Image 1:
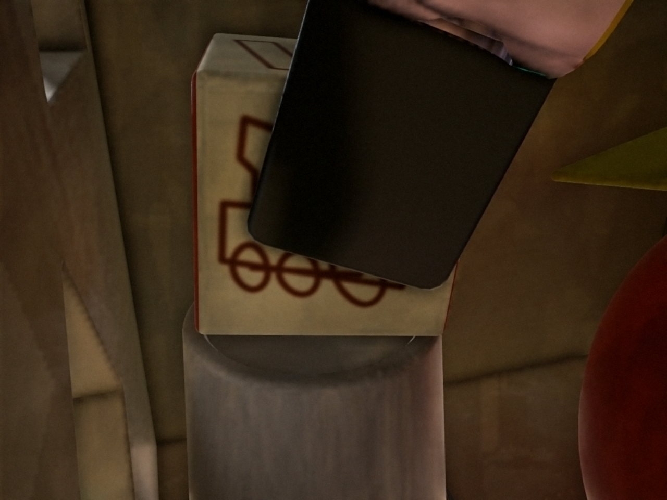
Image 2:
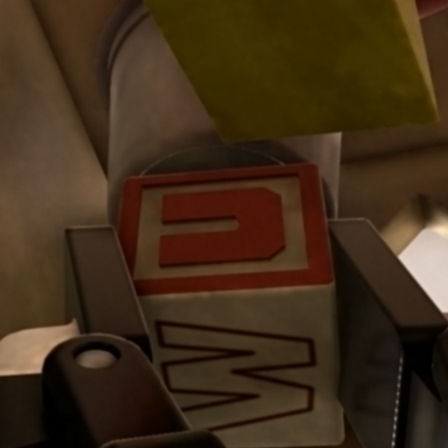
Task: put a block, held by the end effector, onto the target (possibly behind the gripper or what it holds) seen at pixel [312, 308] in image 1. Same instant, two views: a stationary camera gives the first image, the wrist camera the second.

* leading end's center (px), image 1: [313, 278]
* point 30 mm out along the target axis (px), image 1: [306, 100]
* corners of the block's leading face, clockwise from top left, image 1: [209, 230], [396, 236], [447, 340], [194, 338]
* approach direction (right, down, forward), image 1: [0.01, 0.91, 0.41]
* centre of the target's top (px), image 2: [219, 224]
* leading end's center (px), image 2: [228, 246]
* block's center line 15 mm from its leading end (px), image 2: [229, 305]
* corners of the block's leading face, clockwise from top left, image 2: [122, 175], [318, 158], [328, 314], [147, 325]
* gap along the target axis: 6 mm
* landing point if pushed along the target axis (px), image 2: [228, 223]
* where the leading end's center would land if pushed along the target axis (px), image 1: [314, 313]
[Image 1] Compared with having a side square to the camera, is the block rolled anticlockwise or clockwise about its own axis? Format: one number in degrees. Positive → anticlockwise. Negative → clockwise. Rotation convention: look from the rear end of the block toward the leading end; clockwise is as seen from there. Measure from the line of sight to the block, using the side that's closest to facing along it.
7.5
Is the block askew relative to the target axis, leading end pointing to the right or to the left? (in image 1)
left
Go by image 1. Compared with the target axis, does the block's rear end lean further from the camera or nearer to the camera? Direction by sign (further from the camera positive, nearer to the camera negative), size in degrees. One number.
-2.2
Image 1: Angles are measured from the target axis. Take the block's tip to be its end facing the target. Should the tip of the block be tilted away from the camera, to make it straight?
No
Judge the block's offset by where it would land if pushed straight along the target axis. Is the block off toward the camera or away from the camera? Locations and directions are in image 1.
toward the camera
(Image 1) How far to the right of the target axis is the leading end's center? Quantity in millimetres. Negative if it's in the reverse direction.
0
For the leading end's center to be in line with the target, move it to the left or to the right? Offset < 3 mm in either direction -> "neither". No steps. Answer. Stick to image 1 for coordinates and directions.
neither
